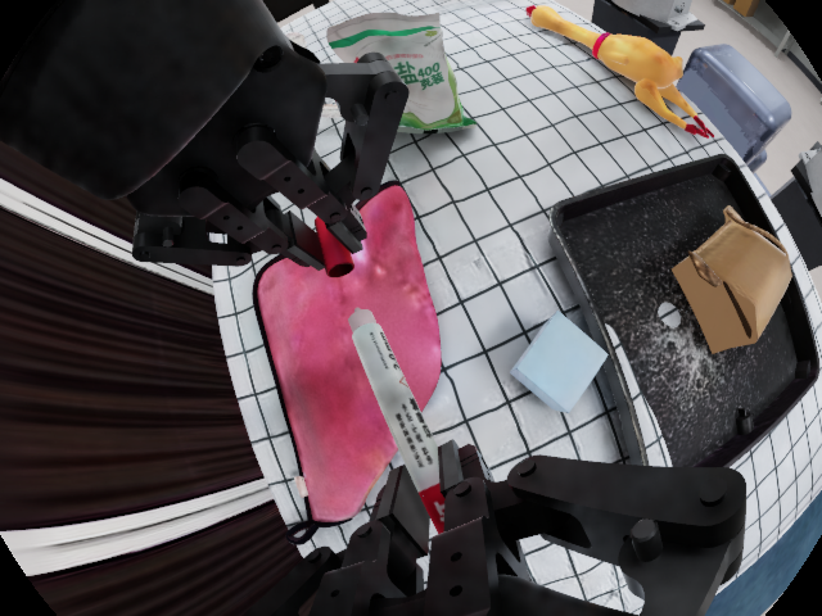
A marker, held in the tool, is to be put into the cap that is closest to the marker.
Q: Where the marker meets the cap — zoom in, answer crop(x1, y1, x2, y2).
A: crop(240, 220, 460, 440)
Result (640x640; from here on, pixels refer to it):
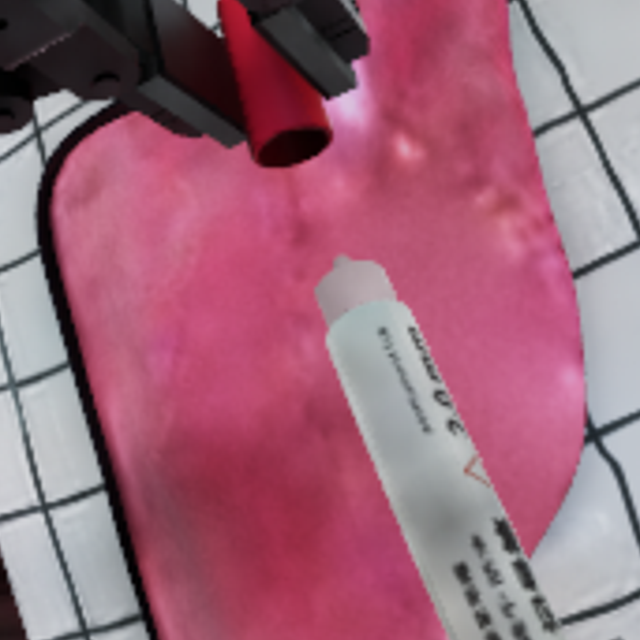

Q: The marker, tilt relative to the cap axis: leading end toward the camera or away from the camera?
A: Away

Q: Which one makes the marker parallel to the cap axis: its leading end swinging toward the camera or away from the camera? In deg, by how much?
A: Toward, 17°

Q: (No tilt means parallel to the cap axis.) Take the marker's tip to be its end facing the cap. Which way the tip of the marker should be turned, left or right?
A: It should be turned to the right.

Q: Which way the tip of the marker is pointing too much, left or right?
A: It points too much to the left.

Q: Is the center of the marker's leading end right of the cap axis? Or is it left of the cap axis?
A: Right

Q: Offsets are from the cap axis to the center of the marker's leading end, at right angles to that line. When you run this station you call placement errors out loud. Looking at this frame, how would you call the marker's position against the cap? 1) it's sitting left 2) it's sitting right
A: 2

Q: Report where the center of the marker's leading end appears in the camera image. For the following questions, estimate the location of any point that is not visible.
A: (339, 257)

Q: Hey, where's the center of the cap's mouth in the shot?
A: (293, 148)

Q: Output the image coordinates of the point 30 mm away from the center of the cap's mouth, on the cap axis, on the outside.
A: (339, 292)

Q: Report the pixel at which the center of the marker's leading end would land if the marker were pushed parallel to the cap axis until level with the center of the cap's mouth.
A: (299, 136)
